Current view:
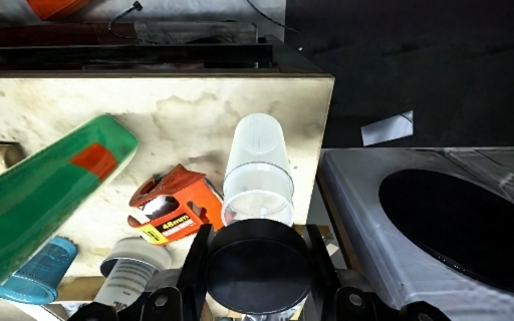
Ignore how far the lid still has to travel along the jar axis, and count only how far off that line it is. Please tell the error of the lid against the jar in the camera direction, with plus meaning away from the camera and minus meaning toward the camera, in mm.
+9 mm
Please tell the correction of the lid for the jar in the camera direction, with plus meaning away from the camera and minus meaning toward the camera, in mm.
-9 mm
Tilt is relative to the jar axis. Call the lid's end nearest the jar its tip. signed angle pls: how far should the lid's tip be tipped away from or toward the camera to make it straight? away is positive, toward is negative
-11°
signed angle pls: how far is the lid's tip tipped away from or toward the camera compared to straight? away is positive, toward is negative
+11°
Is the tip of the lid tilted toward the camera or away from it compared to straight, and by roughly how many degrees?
Away from the camera, 11°
